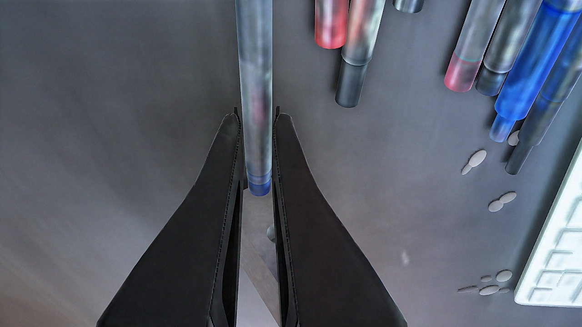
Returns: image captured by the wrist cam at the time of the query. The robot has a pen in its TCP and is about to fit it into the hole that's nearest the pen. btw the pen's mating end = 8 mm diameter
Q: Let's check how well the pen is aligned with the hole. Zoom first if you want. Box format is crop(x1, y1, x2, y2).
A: crop(200, 110, 370, 280)
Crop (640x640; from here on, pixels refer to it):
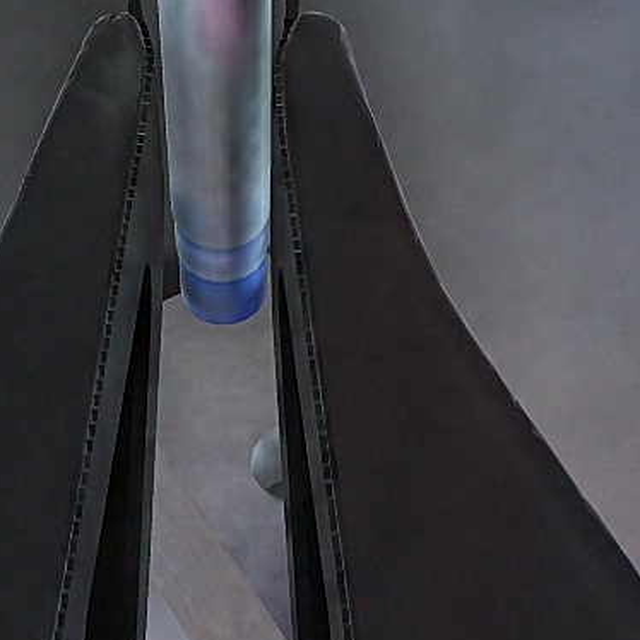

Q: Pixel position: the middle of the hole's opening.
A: [299, 462]

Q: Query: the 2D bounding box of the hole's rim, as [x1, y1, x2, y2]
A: [250, 422, 347, 503]

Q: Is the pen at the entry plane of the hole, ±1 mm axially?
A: no

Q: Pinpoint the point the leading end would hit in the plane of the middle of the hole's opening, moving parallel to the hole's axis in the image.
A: [227, 428]

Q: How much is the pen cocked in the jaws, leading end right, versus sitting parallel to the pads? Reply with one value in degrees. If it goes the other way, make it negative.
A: 0

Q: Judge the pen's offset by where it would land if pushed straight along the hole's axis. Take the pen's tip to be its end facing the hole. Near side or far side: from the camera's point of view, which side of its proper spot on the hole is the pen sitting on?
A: Far side

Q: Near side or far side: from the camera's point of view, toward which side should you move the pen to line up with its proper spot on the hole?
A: Near side

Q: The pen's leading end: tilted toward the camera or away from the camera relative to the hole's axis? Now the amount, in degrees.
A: 0°

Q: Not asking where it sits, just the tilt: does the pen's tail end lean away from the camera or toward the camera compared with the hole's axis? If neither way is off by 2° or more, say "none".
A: none

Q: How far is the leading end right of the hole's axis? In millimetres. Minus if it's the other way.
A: -7.0

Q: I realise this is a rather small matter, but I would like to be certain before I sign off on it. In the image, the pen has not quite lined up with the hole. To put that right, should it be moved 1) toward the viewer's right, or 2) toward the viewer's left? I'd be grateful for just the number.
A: 1

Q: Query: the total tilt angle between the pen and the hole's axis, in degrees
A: 0°
